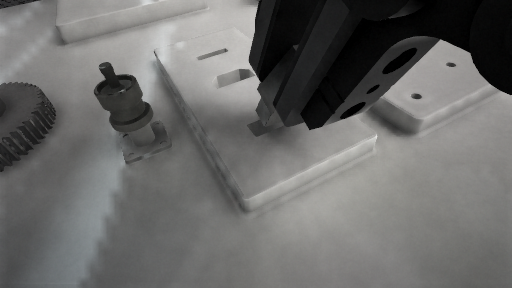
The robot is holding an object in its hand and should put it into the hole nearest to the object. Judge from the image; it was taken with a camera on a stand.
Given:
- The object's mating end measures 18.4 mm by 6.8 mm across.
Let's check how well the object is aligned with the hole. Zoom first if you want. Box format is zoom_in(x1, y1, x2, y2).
zoom_in(200, 50, 330, 180)
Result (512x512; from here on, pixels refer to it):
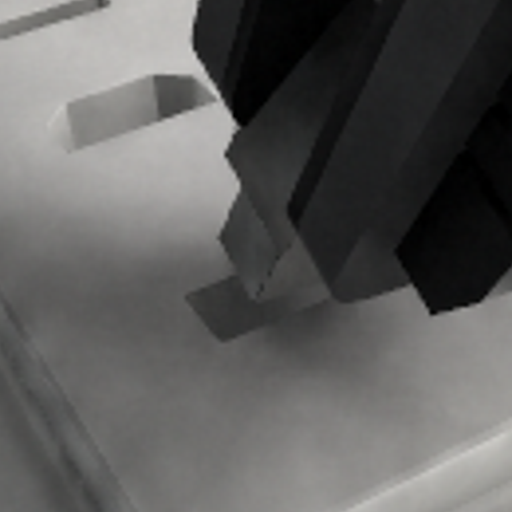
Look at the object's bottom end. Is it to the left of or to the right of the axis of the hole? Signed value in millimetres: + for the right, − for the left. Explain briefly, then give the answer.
Lower end at [328, 243], hole at [295, 278]
Gap along the axis ≈ 5.9 mm
Pushed straight in, it lands at [329, 296]
Its miss has a component of 32.7 px to the right
Scale that way ≈ 11.08 px/mm
Offset = 32.7 / 11.08 = 3.0 mm
So: 3.0
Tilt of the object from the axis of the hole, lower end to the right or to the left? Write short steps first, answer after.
Lower end at [328, 243]
10 mm back along its center line: [370, 171]
If it were straight, that would be at [326, 143]
The difference has a component of 43.4 px to the right
At about 12.82 px/mm, that's 43.4 / 12.82 = 3.4 mm
Its tail end leans asin(3.4 / 10) = 20° that way, so its lower end points to the left
So: Left
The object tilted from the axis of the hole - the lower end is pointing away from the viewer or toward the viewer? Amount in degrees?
Away, 17 deg
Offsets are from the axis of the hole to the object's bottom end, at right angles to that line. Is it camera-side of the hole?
Yes.
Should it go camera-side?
No.
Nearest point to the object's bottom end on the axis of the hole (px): [293, 226]
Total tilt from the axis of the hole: 26 deg
